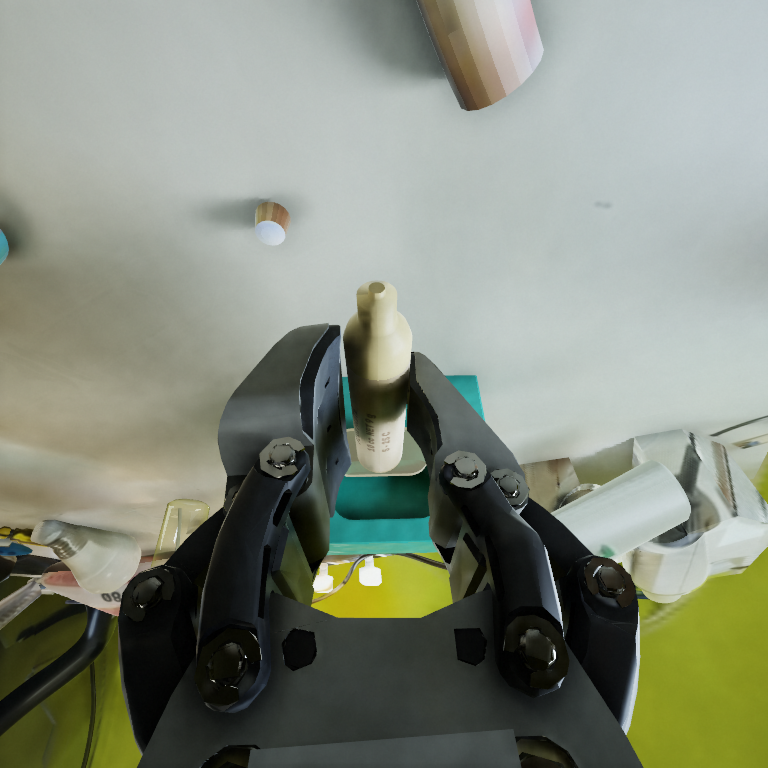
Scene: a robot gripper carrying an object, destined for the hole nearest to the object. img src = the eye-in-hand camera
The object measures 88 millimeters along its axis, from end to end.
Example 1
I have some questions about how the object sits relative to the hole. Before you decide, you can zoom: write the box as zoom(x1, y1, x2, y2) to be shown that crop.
zoom(230, 240, 570, 580)
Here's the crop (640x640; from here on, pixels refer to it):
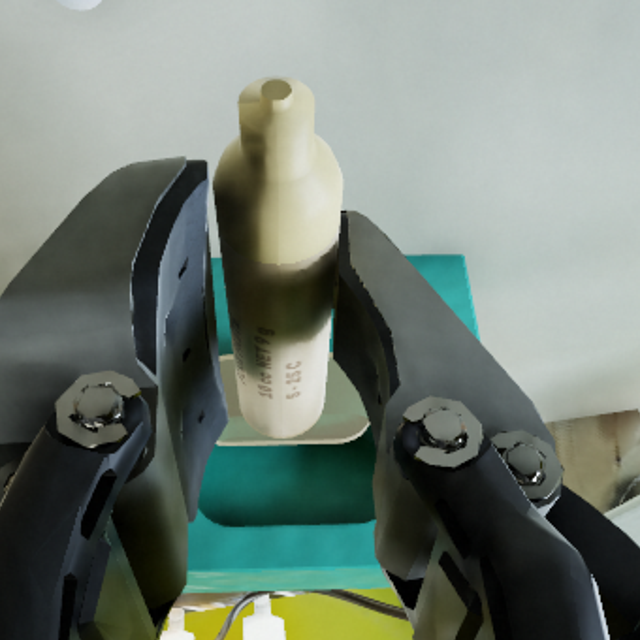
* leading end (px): (281, 400)
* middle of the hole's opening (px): (293, 468)
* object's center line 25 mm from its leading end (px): (280, 343)
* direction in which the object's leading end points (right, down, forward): [0.00, 0.57, 0.82]
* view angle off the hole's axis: 20°
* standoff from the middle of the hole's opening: 1.0 mm
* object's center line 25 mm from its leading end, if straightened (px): (280, 343)
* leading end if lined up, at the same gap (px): (293, 466)
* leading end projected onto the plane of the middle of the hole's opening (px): (281, 401)
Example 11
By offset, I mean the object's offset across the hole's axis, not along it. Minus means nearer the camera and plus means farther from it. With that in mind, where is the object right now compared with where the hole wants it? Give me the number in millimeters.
+14.9 mm
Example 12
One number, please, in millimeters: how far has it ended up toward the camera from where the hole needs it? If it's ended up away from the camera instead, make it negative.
-14.9 mm
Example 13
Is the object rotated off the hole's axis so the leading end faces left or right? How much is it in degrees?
0°
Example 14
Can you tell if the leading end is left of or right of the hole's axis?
left
